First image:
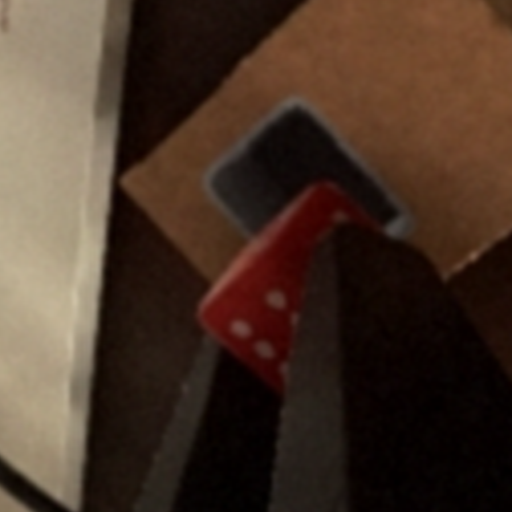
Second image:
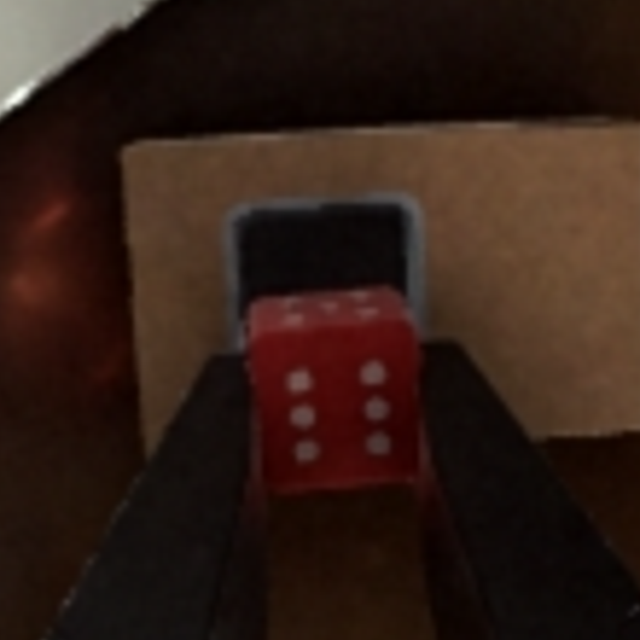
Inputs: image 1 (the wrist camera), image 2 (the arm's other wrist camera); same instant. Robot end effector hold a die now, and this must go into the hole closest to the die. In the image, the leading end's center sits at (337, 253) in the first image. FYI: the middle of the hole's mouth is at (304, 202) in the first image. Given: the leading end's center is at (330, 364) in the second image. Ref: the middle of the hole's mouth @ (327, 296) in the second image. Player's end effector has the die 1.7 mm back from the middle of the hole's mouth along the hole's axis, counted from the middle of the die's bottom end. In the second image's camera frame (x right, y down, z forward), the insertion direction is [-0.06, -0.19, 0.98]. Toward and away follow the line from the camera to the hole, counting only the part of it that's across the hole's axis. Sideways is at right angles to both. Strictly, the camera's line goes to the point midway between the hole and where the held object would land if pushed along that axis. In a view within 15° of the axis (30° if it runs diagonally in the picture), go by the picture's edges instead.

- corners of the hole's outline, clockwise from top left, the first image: (204, 182), (297, 99), (412, 222), (312, 297)
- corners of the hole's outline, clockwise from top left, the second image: (231, 211), (413, 201), (420, 379), (243, 391)
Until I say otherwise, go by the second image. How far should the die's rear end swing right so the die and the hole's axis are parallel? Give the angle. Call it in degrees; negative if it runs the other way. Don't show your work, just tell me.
-0.4
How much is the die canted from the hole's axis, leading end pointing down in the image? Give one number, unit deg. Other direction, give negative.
-4.7
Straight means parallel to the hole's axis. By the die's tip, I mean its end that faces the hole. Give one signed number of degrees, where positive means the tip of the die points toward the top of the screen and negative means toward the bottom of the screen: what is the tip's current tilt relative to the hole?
4.7
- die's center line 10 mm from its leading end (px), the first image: (299, 311)
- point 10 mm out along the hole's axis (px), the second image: (332, 315)
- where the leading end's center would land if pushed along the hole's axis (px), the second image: (329, 360)
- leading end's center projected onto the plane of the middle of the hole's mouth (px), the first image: (344, 245)
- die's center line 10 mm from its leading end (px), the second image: (336, 397)
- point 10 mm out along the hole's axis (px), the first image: (259, 250)
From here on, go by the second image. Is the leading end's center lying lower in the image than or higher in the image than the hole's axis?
lower
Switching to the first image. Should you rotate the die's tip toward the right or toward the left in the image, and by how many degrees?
Toward the right, 4.6°
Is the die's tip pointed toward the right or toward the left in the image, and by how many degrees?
Toward the left, 4.6°
